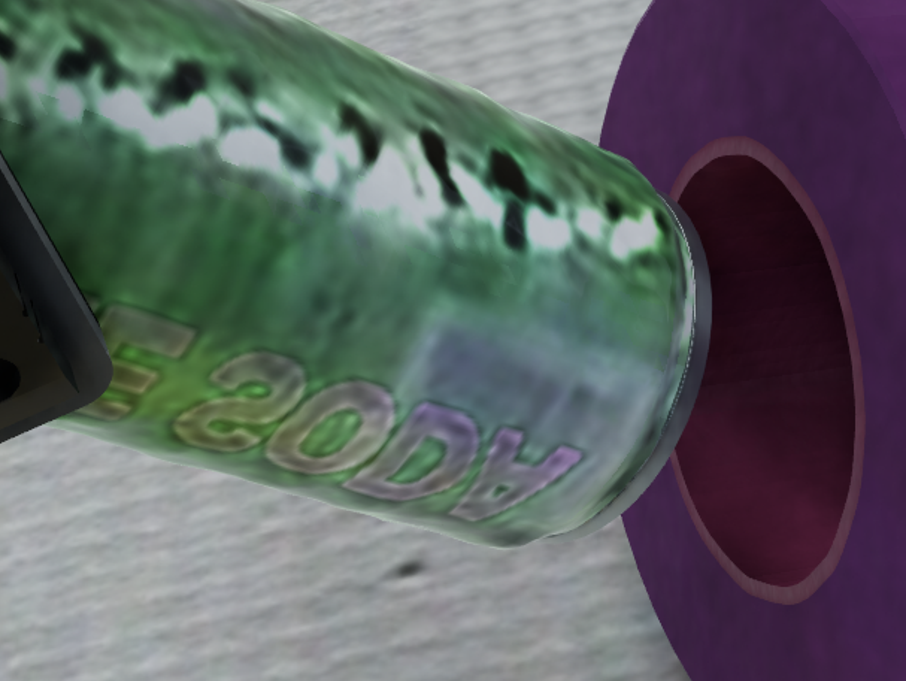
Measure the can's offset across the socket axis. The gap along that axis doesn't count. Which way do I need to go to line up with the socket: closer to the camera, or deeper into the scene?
Deeper into the scene.

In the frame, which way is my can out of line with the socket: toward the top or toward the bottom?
top

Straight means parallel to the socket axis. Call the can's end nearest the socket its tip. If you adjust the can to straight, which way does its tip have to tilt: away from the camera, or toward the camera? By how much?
Toward the camera, 19 degrees

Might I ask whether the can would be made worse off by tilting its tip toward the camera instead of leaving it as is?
No

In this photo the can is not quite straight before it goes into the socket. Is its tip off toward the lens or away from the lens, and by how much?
Away from the lens, 19°

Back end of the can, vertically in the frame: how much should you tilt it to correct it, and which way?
21°, down

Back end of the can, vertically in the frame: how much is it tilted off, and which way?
21°, up
